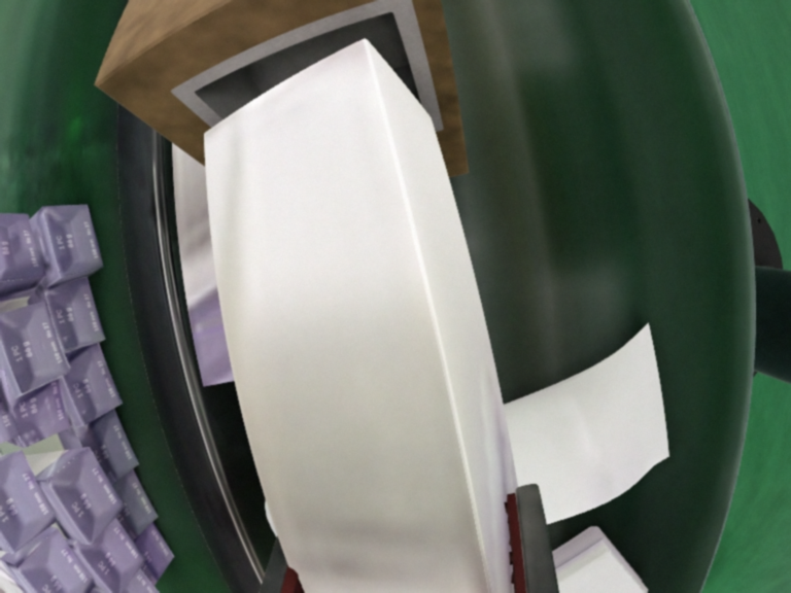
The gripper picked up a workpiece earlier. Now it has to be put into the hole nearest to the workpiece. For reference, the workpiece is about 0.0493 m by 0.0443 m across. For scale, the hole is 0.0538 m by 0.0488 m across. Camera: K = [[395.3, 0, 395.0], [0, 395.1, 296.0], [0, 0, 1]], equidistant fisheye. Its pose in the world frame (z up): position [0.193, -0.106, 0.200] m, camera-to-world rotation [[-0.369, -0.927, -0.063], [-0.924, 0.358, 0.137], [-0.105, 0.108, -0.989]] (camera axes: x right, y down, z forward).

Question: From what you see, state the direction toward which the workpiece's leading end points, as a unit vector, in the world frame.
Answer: [0.97, -0.13, -0.18]
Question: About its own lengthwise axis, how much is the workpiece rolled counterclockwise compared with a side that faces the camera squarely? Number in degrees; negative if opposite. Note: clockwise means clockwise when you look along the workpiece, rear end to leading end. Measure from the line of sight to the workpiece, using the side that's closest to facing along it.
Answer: 28
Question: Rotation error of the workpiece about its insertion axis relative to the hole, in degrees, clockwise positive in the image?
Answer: -12
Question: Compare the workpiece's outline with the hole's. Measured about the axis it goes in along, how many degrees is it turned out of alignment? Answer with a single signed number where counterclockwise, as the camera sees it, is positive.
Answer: +12 degrees
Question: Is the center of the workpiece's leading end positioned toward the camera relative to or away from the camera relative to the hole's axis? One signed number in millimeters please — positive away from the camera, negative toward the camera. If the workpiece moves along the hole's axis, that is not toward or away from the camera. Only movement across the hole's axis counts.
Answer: 0
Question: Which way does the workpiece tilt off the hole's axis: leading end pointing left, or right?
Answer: left
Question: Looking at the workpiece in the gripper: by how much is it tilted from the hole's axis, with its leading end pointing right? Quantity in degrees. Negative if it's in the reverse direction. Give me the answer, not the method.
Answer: -3
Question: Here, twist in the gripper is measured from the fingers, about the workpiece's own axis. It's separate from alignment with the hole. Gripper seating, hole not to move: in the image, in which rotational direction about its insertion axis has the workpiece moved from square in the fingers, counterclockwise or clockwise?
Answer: Counterclockwise
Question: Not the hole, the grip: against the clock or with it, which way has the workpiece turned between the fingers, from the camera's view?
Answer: against
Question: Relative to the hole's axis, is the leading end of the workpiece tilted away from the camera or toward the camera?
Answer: toward
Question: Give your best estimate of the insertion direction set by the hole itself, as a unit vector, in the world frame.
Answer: [0.94, -0.15, -0.31]
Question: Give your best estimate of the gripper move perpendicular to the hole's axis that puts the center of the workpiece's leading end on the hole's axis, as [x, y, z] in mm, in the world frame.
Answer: [0.0, 0.1, -0.2]
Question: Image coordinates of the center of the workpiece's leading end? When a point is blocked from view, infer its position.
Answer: [323, 121]
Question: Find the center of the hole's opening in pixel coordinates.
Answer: [321, 105]
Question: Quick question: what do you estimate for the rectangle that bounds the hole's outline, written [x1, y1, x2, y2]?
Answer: [193, 11, 427, 172]
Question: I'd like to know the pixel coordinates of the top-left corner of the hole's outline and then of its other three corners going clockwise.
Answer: [193, 92], [392, 11], [427, 125], [278, 172]
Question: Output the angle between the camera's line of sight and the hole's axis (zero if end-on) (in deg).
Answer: 48°
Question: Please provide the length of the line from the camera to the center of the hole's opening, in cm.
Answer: 11.7 cm
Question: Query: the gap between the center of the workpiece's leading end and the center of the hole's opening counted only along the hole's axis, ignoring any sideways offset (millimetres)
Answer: 6 mm
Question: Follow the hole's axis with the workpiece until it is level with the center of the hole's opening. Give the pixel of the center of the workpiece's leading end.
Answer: [321, 104]
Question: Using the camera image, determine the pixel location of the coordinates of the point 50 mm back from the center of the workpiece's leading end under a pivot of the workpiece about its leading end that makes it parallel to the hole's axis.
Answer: [346, 295]
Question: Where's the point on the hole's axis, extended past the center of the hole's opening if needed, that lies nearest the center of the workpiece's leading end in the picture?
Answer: [323, 121]
